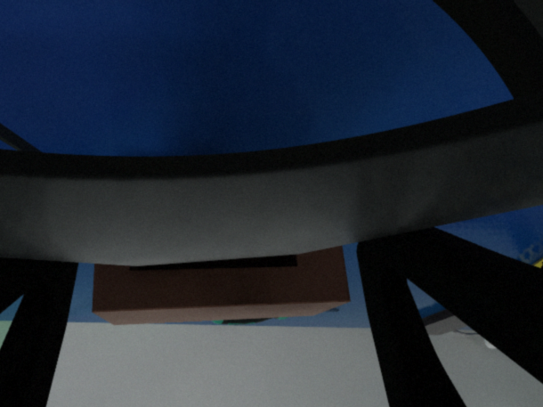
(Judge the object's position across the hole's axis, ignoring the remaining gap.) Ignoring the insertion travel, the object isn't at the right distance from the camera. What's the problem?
It's too close to the camera.
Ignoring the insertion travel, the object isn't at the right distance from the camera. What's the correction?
Move it farther from the camera.
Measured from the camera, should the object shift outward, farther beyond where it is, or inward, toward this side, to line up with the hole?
Outward
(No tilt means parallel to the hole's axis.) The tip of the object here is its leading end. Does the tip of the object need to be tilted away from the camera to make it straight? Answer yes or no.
no
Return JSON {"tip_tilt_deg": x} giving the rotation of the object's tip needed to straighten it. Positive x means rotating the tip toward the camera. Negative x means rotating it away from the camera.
{"tip_tilt_deg": 15}
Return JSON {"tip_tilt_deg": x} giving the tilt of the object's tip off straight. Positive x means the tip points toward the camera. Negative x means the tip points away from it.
{"tip_tilt_deg": -15}
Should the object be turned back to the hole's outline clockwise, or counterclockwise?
clockwise
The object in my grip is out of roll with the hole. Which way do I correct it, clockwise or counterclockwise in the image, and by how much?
Clockwise, by 2°.
